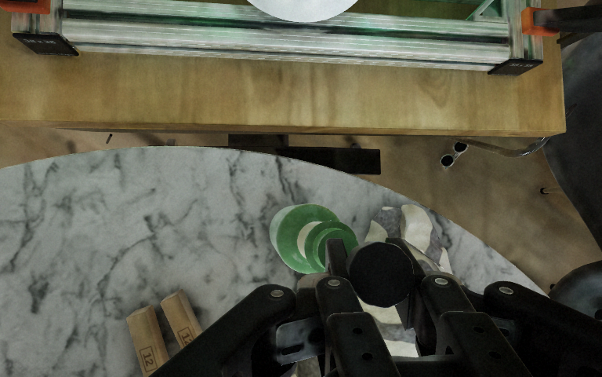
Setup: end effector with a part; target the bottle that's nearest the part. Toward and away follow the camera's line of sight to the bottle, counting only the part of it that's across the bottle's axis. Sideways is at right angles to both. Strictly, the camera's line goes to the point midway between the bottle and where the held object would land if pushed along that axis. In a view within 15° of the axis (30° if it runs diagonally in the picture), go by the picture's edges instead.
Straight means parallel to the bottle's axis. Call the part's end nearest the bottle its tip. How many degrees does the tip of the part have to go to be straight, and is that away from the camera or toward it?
8.4°, toward the camera
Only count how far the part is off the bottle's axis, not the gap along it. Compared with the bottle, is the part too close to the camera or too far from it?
Too far
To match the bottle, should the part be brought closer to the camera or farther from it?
Closer
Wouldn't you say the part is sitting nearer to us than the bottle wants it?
No
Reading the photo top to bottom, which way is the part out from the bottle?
Toward the bottom
